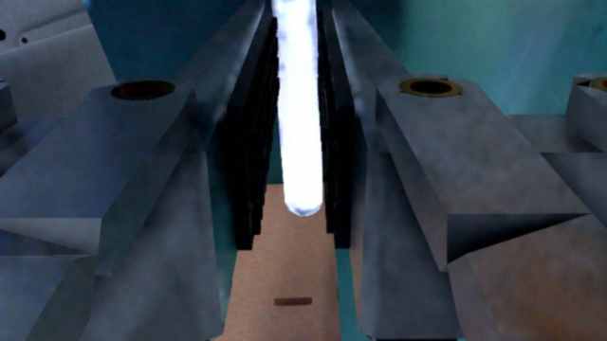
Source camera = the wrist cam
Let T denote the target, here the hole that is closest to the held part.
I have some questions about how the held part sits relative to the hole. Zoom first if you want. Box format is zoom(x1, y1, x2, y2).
zoom(140, 21, 460, 341)
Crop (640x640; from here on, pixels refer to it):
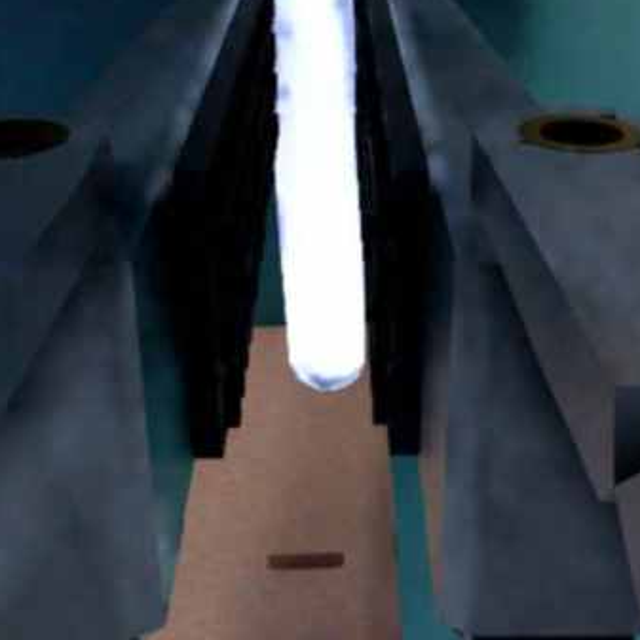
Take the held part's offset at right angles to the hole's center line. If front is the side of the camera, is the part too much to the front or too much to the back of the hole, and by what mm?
Too much to the back, 2.2 mm.
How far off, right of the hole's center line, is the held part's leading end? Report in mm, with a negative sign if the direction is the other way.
4.7
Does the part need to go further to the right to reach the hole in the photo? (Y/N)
N
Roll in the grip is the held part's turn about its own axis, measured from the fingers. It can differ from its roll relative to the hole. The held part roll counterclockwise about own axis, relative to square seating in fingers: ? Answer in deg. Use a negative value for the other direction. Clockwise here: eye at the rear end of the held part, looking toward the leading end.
0
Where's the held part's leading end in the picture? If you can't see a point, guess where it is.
(328, 385)
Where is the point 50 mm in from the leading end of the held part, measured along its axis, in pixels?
(311, 36)
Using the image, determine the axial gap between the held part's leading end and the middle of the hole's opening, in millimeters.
27.5 mm
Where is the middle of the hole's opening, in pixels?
(305, 561)
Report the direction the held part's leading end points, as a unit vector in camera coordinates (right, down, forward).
[0.04, 0.86, 0.52]
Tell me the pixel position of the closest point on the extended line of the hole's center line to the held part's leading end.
(294, 394)
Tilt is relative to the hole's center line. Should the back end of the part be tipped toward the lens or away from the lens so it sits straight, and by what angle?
Away from the lens, 9°
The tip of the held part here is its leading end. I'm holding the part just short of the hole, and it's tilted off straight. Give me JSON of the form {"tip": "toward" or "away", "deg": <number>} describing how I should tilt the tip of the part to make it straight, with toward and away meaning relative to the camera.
{"tip": "toward", "deg": 9}
